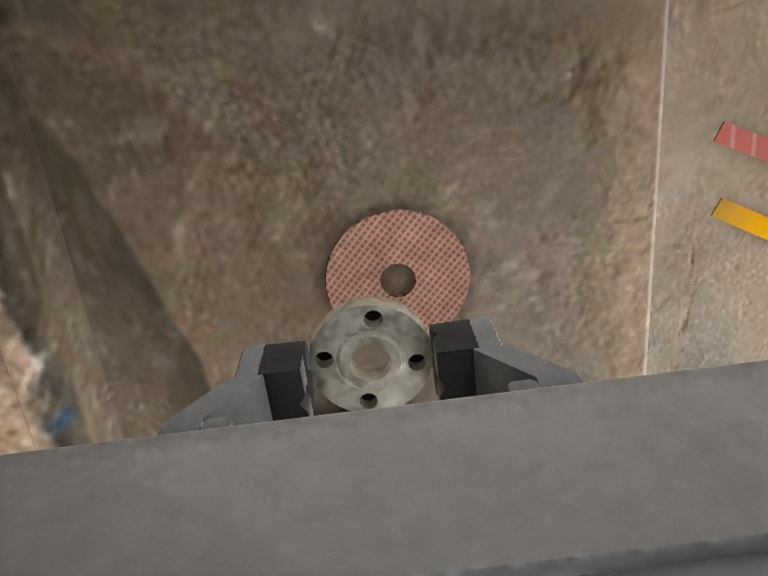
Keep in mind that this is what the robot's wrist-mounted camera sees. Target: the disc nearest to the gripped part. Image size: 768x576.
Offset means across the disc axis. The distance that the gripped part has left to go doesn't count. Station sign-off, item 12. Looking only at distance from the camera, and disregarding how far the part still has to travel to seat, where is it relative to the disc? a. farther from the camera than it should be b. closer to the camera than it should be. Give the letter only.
b
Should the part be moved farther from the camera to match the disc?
Yes
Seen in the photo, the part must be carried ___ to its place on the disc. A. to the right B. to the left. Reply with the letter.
A
